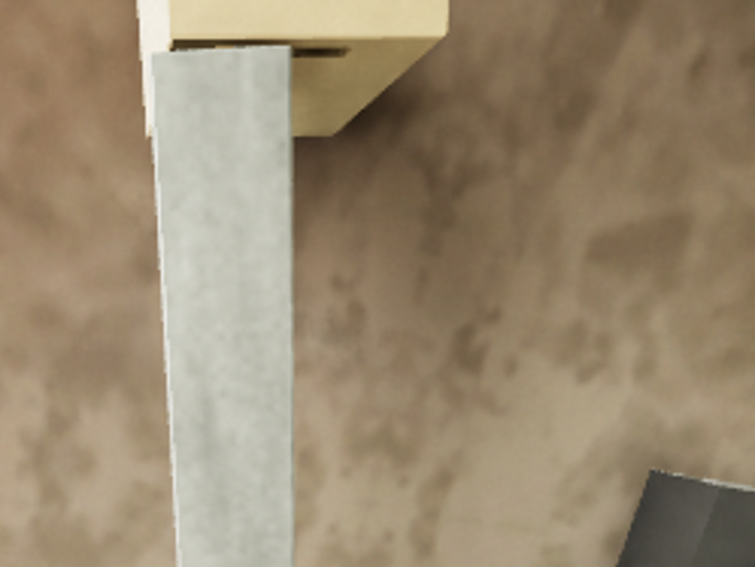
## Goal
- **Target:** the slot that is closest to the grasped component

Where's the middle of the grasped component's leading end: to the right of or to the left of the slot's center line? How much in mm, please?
Left, 10.8 mm
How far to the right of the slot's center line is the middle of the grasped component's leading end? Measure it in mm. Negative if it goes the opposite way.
-10.8
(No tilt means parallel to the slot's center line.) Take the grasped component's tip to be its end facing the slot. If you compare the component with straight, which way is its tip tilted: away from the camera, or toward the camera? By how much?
Away from the camera, 2 degrees
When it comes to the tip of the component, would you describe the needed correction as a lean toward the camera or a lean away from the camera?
Toward
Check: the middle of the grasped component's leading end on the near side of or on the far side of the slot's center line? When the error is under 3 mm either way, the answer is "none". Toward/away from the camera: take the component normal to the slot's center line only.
Near side
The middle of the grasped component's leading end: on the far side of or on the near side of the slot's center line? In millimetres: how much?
Near side, 7.5 mm
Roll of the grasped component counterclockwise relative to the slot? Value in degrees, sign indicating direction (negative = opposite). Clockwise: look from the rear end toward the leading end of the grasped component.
+8
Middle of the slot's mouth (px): (280,52)
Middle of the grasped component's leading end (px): (219,51)
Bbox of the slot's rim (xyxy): [209, 46, 352, 58]
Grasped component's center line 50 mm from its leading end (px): (229,355)
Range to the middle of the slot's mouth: 16.1 cm
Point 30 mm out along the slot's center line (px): (283,235)
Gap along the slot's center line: 1.5 mm
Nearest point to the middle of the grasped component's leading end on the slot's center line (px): (280,62)
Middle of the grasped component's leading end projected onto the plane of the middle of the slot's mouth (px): (219,41)
